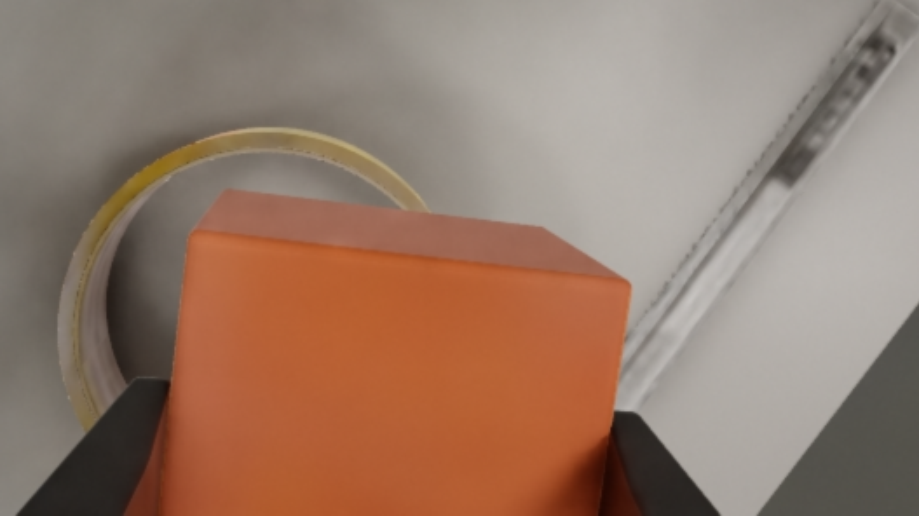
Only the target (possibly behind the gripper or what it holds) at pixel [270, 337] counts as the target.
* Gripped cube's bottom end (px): (365, 373)
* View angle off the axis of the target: 13.6°
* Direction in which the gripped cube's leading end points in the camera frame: [-0.10, -0.11, 0.99]

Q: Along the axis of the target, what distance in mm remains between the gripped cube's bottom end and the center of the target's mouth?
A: Can't tell exactly when looking along the axis: roughly 45 to 70 mm. A look from the side would help.
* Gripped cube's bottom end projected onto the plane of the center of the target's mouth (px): (354, 292)
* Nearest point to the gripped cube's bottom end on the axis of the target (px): (249, 436)

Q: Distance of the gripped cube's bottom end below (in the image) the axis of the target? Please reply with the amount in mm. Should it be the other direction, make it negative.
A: -9.6

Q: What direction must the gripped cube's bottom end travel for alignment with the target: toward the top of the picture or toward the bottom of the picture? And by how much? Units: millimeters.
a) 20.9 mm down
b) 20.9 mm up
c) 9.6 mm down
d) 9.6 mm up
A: c

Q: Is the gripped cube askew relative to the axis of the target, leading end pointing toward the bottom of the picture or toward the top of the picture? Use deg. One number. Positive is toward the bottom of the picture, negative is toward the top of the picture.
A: 0.2

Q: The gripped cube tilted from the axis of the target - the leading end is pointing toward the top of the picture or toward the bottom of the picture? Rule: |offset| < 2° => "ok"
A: ok
